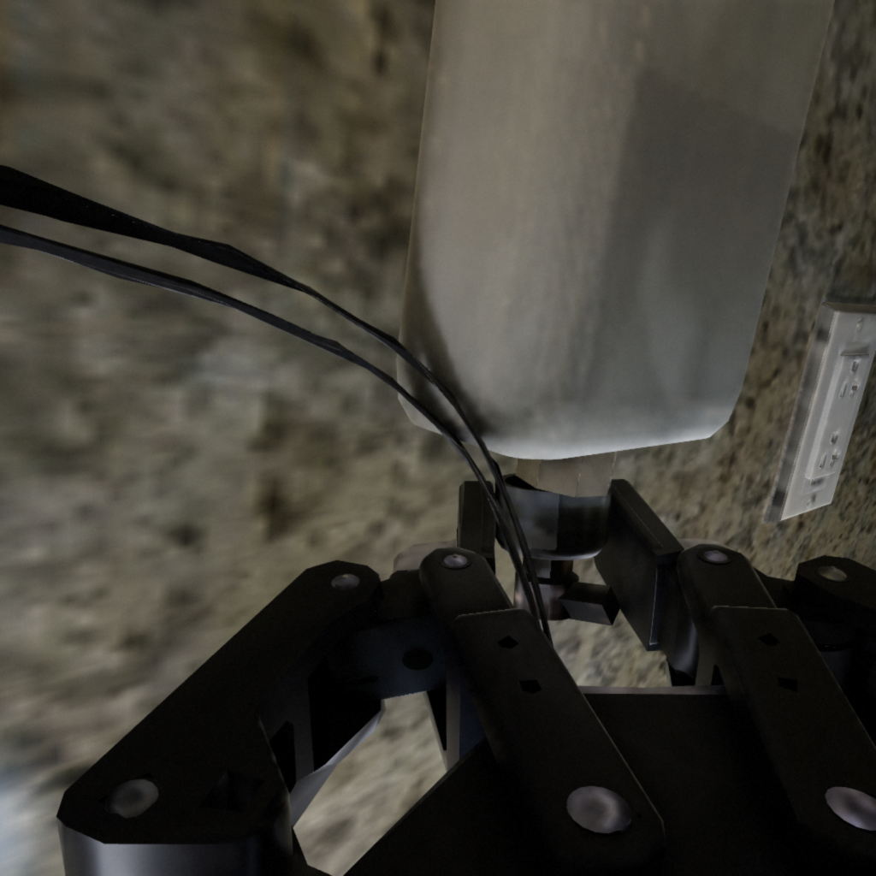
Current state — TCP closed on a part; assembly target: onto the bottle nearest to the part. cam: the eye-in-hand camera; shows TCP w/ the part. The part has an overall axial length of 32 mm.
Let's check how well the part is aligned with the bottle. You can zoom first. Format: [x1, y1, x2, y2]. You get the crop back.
[430, 370, 710, 650]
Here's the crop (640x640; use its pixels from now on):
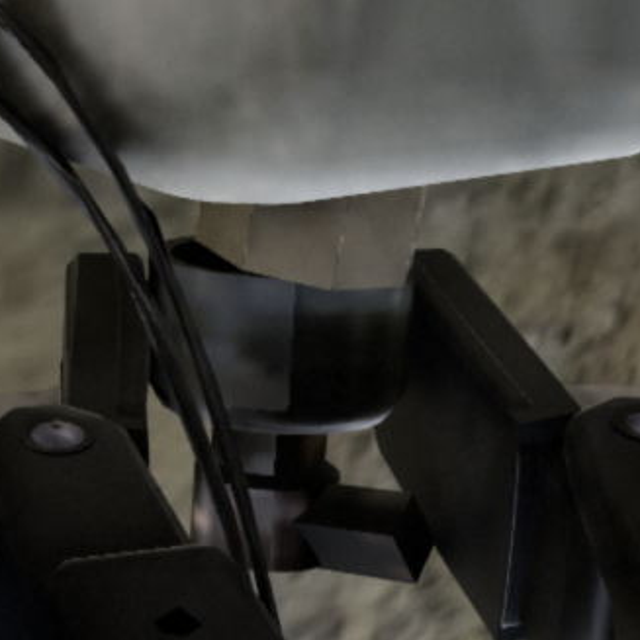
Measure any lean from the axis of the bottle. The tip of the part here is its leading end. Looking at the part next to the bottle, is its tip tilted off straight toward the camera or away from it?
Its tip is tilted off away from the camera.
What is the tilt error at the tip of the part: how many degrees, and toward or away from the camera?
5° away from the camera
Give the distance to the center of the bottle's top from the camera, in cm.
14.8 cm
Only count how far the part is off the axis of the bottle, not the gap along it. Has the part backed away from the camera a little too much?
Yes
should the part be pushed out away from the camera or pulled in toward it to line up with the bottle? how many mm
pulled in toward the camera, 11.5 mm
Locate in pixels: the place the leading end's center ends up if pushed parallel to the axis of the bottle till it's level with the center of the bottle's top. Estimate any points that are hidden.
[287, 211]
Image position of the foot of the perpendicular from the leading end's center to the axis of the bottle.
[296, 291]
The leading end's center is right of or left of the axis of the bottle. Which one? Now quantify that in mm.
Left, 2.2 mm
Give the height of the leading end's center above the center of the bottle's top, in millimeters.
3.9 mm
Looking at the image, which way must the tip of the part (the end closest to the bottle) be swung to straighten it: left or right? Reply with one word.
right
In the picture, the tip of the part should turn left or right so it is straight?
right
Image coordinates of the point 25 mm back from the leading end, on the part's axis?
[264, 495]
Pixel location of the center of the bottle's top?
[304, 250]
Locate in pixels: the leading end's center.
[280, 249]
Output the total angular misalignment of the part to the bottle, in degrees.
8 degrees
